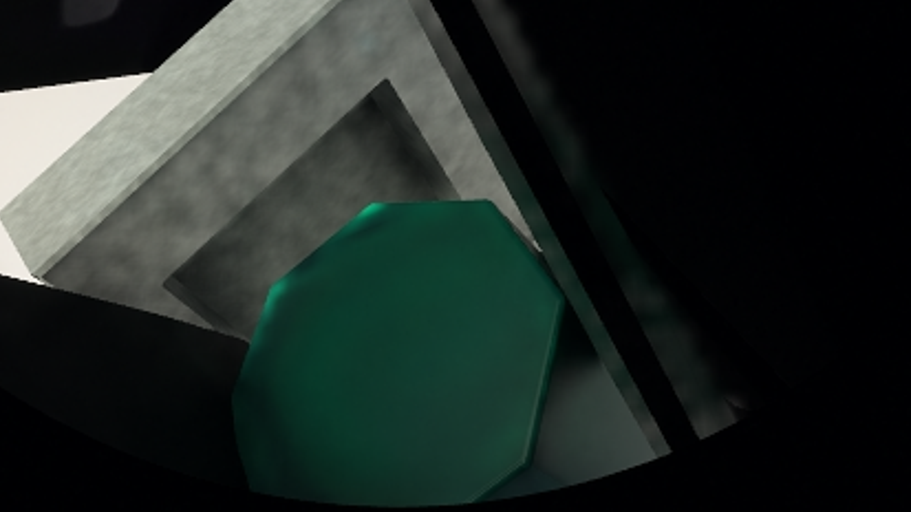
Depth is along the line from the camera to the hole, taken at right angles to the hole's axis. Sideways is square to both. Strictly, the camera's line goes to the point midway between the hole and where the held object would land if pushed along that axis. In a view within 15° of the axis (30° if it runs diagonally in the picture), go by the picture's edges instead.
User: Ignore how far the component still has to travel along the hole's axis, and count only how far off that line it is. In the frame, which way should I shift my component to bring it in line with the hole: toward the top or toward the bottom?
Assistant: bottom

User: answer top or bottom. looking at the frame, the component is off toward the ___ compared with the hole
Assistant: top

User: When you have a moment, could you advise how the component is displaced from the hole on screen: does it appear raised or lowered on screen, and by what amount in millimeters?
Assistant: Raised, 0.9 mm

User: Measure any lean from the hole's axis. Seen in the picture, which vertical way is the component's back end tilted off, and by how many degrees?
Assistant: Down, 14°

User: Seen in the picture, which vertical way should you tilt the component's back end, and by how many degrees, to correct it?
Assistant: Up, 14°

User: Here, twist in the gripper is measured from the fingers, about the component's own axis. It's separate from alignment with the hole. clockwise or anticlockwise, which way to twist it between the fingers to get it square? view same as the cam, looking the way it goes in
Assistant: clockwise

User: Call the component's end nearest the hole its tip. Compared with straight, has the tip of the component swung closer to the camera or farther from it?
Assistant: farther

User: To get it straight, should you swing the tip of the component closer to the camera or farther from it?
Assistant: closer

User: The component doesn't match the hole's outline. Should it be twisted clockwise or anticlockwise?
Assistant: clockwise

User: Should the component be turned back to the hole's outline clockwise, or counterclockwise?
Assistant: clockwise
